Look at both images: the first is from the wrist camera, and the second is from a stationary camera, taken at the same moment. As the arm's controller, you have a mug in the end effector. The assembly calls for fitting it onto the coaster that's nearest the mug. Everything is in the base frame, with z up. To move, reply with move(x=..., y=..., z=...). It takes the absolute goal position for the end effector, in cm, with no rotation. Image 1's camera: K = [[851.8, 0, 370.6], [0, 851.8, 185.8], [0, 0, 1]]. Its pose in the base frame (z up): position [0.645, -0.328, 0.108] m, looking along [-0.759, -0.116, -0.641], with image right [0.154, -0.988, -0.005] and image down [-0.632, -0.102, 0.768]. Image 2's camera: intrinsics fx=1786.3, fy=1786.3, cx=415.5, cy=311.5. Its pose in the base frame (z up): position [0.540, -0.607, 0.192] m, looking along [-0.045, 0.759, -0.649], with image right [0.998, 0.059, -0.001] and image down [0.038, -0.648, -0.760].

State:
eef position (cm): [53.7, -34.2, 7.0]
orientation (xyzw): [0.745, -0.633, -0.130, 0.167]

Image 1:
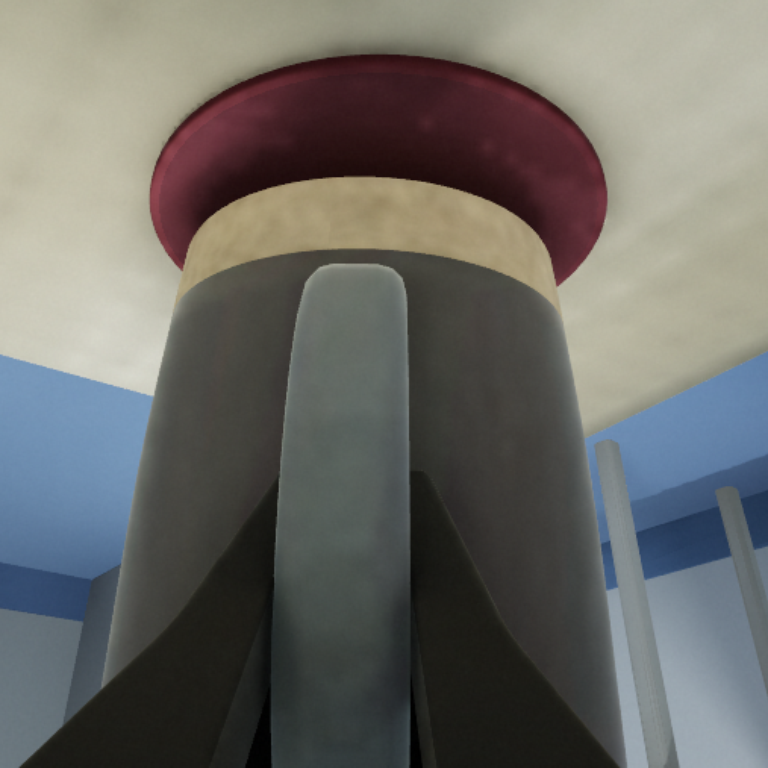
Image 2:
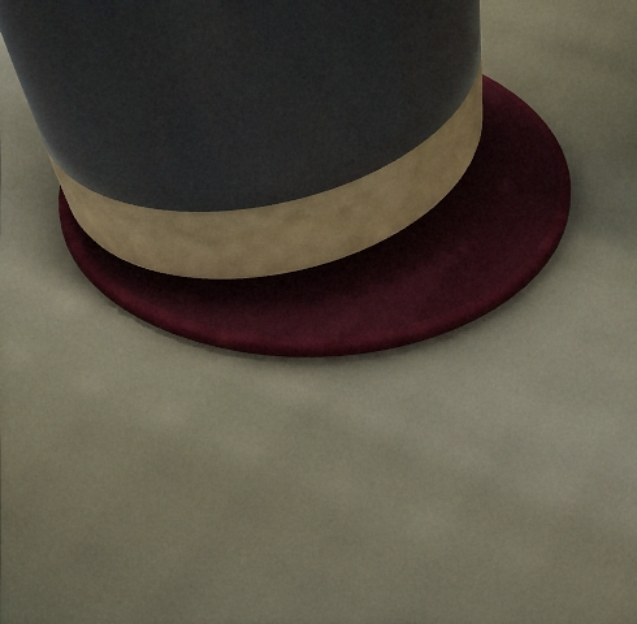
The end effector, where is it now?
[53.7, -34.2, 7.0]
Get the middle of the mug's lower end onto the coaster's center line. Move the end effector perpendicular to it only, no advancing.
move(x=54.4, y=-34.3, z=7.0)
